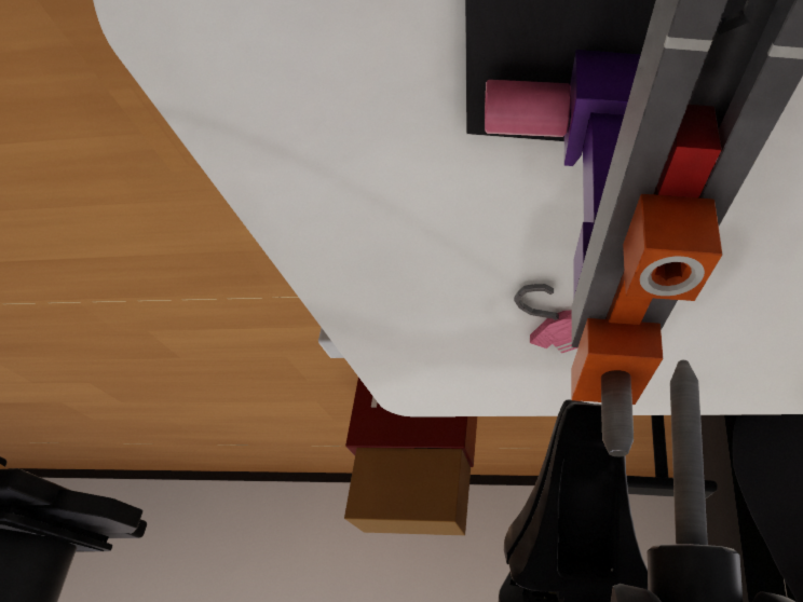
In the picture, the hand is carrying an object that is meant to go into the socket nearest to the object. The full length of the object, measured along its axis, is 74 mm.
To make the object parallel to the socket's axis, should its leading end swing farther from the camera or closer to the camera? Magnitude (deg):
farther, 7°
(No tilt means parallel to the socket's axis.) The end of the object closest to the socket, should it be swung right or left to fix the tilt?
It should be swung left.
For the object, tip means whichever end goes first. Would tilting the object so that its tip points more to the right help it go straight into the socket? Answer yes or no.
no
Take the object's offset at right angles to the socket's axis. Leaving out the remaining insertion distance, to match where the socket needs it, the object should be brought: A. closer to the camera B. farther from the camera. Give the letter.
B
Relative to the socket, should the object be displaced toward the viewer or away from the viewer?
Away from the viewer
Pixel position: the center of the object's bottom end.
[683, 360]
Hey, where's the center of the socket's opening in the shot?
[671, 277]
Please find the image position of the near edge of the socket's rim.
[670, 263]
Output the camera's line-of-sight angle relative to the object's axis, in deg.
68°
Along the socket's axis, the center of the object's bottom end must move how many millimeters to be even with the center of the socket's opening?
24.6 mm
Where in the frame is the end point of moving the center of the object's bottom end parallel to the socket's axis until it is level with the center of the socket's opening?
[674, 272]
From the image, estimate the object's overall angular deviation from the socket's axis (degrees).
8°
